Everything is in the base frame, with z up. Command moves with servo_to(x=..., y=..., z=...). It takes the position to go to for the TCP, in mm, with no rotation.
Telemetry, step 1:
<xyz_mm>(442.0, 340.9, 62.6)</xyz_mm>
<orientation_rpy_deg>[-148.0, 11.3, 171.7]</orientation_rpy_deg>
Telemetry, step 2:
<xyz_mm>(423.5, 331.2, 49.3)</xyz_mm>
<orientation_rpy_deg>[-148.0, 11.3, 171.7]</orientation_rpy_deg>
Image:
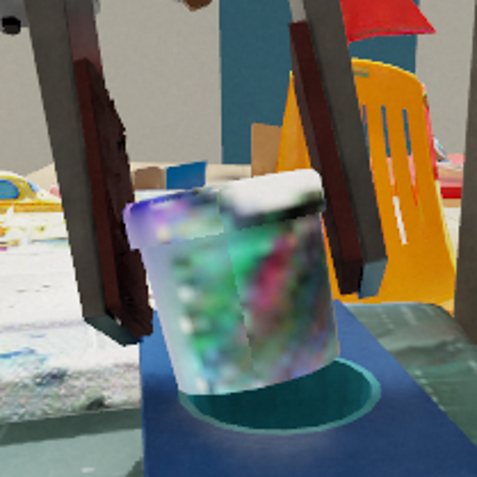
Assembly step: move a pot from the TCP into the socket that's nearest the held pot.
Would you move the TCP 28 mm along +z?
servo_to(x=423.5, y=331.2, z=77.3)

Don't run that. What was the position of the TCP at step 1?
(442.0, 340.9, 62.6)

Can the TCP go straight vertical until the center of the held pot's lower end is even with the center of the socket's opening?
servo_to(x=423.5, y=331.2, z=45.5)

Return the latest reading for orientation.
[-148.0, 11.3, 171.7]
